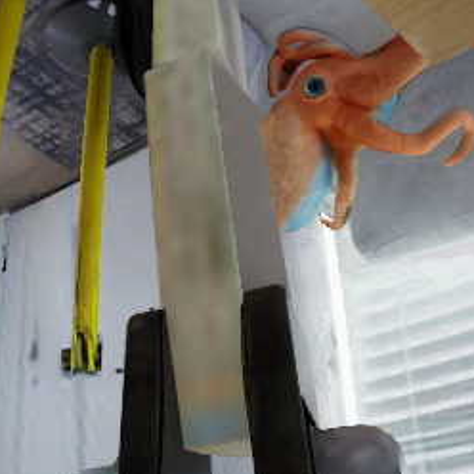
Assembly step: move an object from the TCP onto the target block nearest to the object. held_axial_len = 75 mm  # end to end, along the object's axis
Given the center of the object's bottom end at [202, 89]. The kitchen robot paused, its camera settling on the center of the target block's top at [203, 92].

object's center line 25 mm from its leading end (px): [214, 189]
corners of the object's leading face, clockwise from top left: [142, 71], [206, 43], [257, 106], [200, 128]
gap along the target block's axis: 1 mm
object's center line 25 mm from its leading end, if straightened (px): [207, 189]
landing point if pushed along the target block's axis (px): [202, 86]
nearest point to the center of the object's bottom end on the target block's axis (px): [203, 95]

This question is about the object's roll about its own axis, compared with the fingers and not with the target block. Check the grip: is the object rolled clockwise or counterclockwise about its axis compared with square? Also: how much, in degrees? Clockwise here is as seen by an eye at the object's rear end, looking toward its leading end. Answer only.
11° counterclockwise

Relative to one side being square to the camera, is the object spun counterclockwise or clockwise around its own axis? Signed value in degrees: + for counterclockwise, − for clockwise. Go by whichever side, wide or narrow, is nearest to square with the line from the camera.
24

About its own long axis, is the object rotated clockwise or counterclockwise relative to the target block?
counterclockwise

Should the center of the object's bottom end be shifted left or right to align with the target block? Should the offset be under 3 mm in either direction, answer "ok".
ok

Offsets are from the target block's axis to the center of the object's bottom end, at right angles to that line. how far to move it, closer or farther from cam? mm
farther, 2 mm
